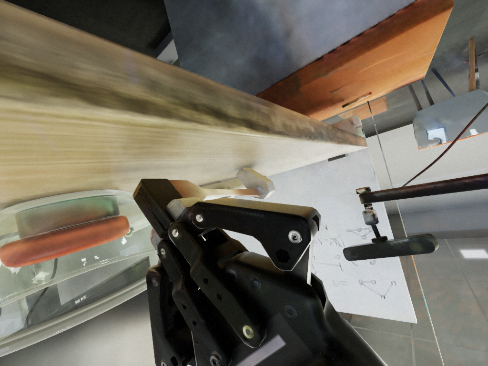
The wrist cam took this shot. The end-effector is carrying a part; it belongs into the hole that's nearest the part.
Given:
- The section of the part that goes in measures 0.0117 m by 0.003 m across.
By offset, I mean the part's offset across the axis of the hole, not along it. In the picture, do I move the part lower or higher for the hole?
Move it higher in the picture.

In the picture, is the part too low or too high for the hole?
It's too low in the picture.

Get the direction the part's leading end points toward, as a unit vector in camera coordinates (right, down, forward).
[0.50, 0.04, 0.86]

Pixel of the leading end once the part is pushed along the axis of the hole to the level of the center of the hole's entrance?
(259, 192)

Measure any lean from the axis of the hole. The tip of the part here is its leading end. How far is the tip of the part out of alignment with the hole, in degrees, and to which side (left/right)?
13 degrees, right

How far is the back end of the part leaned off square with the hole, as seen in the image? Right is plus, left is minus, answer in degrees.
-13°

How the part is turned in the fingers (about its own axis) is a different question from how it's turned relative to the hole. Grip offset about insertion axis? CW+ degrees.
+13°

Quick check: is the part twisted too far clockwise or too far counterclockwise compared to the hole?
clockwise

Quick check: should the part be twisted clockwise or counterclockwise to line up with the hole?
counterclockwise

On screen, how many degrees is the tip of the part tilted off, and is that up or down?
4°, down

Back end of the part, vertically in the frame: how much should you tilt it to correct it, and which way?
4°, down

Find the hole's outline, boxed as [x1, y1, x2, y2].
[254, 184, 265, 195]

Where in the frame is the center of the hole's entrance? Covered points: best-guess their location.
(260, 190)

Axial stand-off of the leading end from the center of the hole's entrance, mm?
Unclear from nearly end-on: probably 0 to 11 mm. A look from the side would help.

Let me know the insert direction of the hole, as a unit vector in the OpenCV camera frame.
[0.30, -0.04, 0.95]

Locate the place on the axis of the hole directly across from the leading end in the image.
(259, 190)
